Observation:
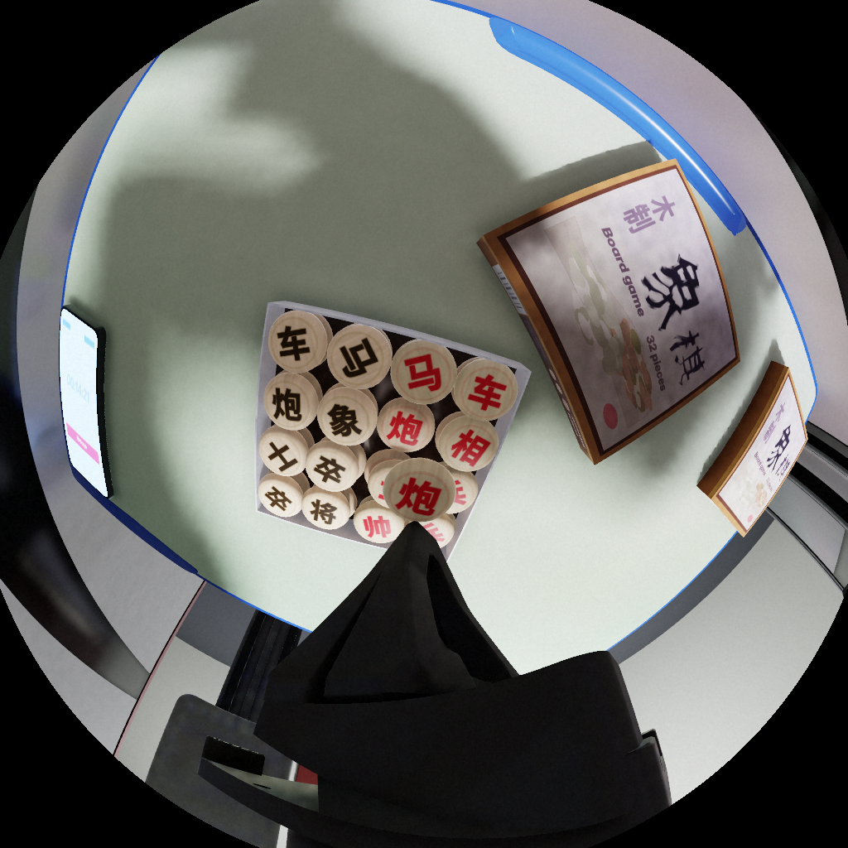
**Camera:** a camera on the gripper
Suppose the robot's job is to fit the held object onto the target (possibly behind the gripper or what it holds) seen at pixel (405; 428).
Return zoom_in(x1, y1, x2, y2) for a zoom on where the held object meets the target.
zoom_in(310, 370, 510, 570)
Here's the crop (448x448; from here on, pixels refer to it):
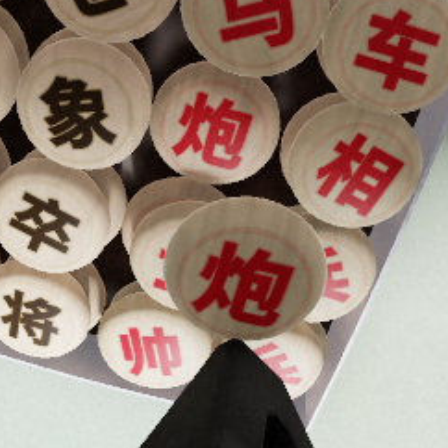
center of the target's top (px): x=213, y=131
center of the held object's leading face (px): x=245, y=257
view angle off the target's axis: 24°
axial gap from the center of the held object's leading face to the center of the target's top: 30 mm
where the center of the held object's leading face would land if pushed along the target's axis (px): x=250, y=176

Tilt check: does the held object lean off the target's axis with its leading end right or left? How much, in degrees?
0°

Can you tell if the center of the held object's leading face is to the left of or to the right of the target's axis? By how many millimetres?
8 mm right

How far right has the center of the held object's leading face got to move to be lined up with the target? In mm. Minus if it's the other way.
-8

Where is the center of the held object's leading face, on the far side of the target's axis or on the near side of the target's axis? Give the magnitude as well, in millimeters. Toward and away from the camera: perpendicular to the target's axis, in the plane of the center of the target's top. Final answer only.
9 mm to the far side
